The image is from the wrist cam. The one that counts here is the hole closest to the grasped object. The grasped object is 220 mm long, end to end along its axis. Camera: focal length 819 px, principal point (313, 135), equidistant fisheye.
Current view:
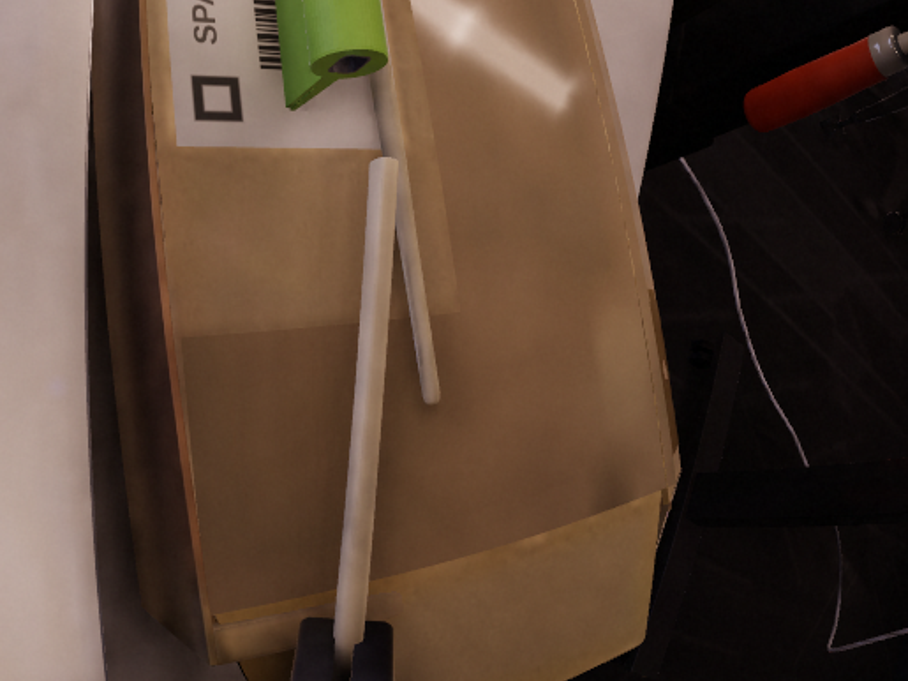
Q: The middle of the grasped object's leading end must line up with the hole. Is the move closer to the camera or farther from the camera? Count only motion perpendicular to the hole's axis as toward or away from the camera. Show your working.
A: Leading end at (384, 160), hole at (349, 64)
Gap along the axis ≈ 17.0 mm
Pushed straight in, it lands at (371, 67)
Its miss has a component of 5.9 px farther from the camera
Scale that way ≈ 2.05 px/mm
Offset = 5.9 / 2.05 = 2.9 mm
So: Closer

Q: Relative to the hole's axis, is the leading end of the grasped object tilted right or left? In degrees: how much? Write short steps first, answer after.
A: Leading end at (384, 160)
50 mm back along its center line: (365, 458)
If it were straight, that would be at (419, 456)
The difference has a component of 54.6 px left
At about 6.17 px/mm, that's 54.6 / 6.17 = 8.8 mm
Its back end leans asin(8.8 / 50) = 10° that way, so its leading end points right
So: Right, 10°

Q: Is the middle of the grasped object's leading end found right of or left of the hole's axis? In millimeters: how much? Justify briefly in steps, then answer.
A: Leading end at (384, 160), hole at (349, 64)
Gap along the axis ≈ 17.0 mm
Pushed straight in, it lands at (371, 67)
Its miss has a component of 21.6 px right
Scale that way ≈ 5.72 px/mm
Offset = 21.6 / 5.72 = 3.8 mm
So: Right, 3.8 mm
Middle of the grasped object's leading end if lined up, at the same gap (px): (361, 159)
